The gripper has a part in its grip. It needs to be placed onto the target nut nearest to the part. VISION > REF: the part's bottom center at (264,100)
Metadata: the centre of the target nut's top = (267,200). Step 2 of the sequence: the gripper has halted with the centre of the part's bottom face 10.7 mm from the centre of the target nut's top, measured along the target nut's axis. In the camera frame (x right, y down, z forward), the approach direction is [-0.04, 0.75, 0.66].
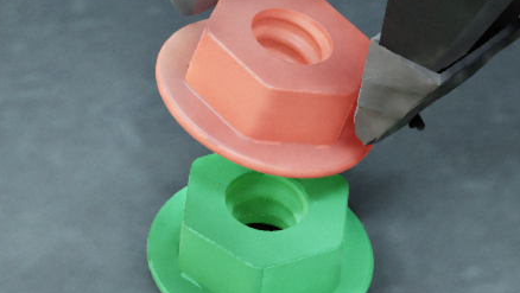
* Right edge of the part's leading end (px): (374,134)
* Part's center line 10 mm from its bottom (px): (286,50)
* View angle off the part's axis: 53°
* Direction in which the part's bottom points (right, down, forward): [-0.27, 0.77, 0.58]
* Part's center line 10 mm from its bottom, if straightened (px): (270,51)
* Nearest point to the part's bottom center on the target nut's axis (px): (273,149)
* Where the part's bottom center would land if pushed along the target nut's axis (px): (258,151)
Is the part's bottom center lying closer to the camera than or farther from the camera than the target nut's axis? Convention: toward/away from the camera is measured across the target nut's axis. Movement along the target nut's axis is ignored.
Farther
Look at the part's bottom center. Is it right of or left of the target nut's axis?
Left
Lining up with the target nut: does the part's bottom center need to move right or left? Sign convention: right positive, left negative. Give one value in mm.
2.1
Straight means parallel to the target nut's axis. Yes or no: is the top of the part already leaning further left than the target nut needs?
no
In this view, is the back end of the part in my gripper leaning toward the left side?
No
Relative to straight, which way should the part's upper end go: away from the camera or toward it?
Its upper end should go toward the camera.
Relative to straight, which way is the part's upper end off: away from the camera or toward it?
Its upper end is off away from the camera.
